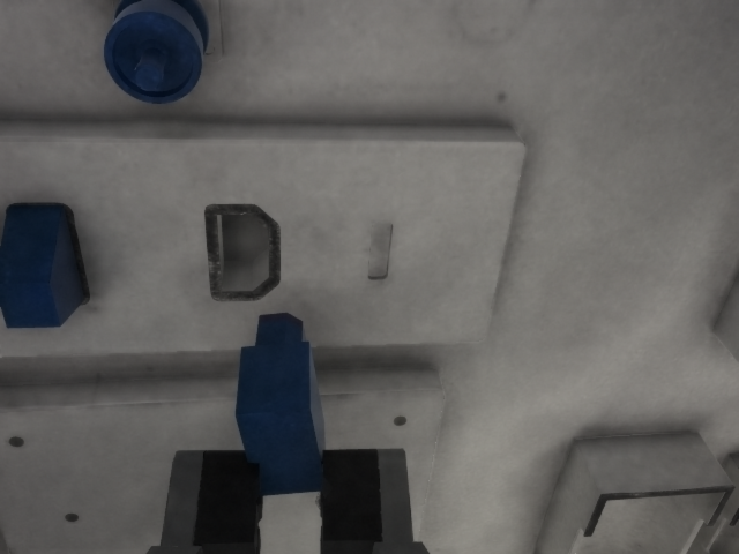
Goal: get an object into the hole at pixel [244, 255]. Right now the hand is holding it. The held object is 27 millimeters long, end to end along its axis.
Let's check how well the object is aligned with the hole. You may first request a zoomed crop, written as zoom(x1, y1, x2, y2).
zoom(60, 130, 480, 550)
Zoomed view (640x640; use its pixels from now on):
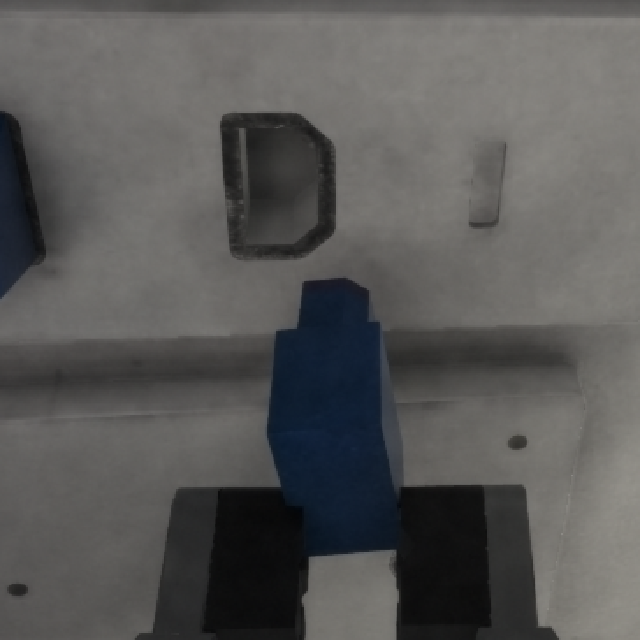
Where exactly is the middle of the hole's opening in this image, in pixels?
x=280, y=190
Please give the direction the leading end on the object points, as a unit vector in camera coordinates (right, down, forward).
[-0.04, -0.59, 0.81]
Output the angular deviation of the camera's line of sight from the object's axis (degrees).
42°
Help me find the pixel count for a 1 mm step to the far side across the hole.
6.3
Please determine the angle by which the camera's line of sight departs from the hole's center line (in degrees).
34°
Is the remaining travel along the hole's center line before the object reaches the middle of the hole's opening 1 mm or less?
No
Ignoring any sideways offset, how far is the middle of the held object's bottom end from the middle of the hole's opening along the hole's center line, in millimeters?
13 mm
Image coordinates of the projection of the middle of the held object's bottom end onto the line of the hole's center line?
x=278, y=250
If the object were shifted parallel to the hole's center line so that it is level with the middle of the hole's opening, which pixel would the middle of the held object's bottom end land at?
x=342, y=268
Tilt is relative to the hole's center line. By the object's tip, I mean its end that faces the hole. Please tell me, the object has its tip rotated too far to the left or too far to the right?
Too far to the right.
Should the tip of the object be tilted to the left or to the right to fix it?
The tip should be tilted to the left.
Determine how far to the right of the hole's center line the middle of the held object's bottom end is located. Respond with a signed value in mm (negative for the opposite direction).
8
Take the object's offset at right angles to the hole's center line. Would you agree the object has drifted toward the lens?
No
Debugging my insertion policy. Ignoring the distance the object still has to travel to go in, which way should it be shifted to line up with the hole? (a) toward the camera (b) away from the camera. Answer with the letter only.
a
